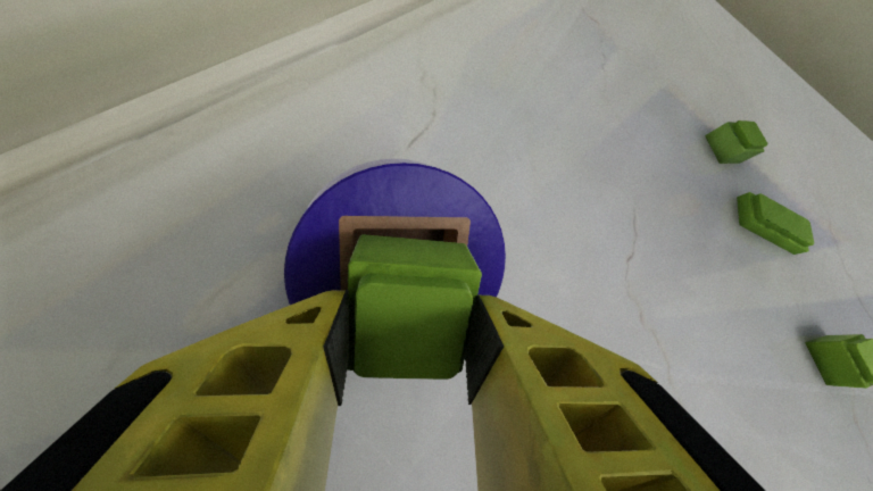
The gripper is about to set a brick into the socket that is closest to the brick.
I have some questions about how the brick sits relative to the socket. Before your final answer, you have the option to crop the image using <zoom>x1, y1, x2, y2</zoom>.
<zoom>310, 150, 500, 340</zoom>
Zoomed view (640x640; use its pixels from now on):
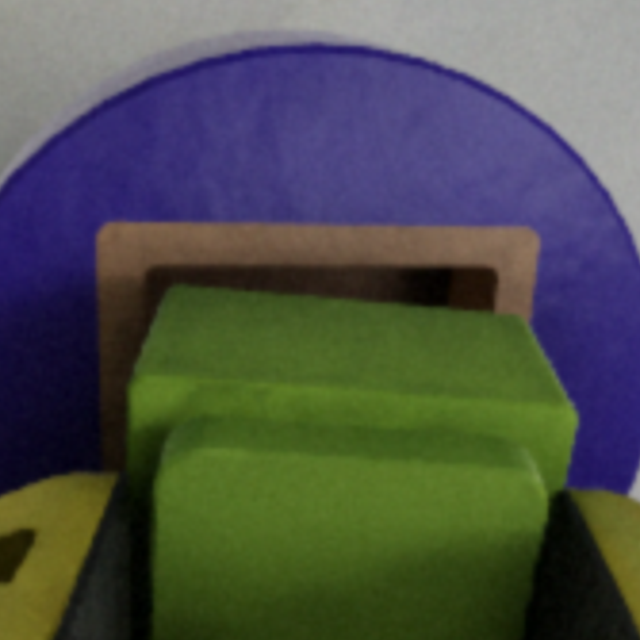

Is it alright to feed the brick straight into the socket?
No. Tilt the brick's tail end 9 degrees right, pivoting on its leading end. Twist it 3 degrees counterclockwise, as seen from its tail end. Then slide it straight in.

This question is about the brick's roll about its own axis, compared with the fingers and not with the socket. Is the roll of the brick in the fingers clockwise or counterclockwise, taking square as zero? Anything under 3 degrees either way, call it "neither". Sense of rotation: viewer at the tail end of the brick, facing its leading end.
neither

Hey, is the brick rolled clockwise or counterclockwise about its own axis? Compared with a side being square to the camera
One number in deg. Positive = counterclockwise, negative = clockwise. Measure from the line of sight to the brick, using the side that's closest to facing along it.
-8

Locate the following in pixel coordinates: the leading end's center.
(333, 459)

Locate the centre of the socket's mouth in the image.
(321, 429)

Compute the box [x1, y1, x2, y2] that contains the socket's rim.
[143, 265, 499, 590]

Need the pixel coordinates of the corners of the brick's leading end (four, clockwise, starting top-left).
(165, 282), (529, 314), (476, 609), (151, 595)

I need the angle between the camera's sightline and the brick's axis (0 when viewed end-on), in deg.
29 degrees

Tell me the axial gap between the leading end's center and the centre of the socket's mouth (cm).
0.61 cm

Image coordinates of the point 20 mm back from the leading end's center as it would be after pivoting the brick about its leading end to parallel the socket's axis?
(382, 581)

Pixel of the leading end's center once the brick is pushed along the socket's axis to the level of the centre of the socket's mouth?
(322, 431)
